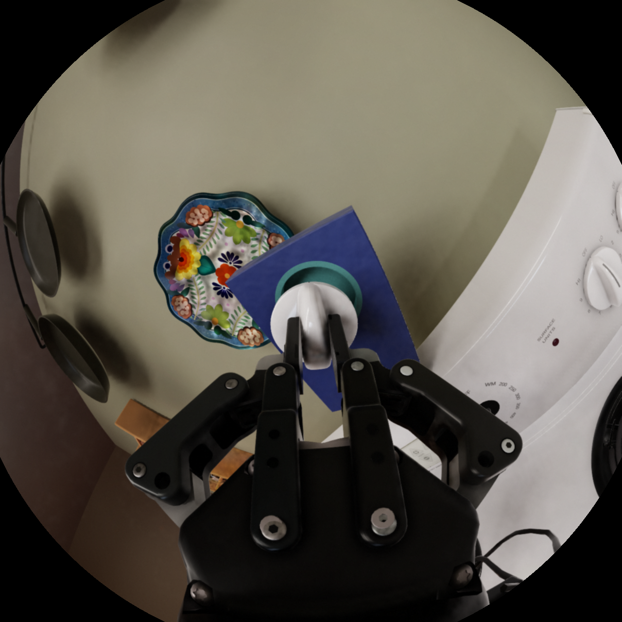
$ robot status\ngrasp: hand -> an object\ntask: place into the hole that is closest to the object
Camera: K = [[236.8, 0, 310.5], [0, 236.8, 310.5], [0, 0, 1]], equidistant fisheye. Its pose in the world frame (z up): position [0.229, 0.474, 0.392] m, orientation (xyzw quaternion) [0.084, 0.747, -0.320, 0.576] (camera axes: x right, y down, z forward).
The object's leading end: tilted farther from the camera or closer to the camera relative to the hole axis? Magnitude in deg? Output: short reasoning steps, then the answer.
Leading end at (314, 322)
20 mm back along its center line: (314, 338)
If it were straight, that would be at (310, 344)
The difference has a component of 6.0 px closer to the camera
At about 1.46 px/mm, that's 6.0 / 1.46 = 4.1 mm
Its tail end leans asin(4.1 / 20) = 12° that way, so its leading end points farther from the camera
Answer: 12 degrees farther

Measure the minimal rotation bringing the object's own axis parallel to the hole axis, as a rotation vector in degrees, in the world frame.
[1, 0, -13]

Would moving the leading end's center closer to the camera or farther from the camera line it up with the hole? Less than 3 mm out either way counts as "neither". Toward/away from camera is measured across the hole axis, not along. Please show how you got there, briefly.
Leading end at (314, 322), hole at (318, 302)
Gap along the axis ≈ 23.6 mm
Pushed straight in, it lands at (317, 302)
Its miss has a component of 0.4 px farther from the camera
Scale that way ≈ 1.27 px/mm
Offset = 0.4 / 1.27 = 0.3 mm
Answer: neither

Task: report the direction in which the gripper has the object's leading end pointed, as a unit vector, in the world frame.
[0.57, -0.82, 0.02]

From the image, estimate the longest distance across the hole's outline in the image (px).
76

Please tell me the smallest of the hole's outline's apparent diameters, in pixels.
65

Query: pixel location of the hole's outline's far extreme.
(313, 332)
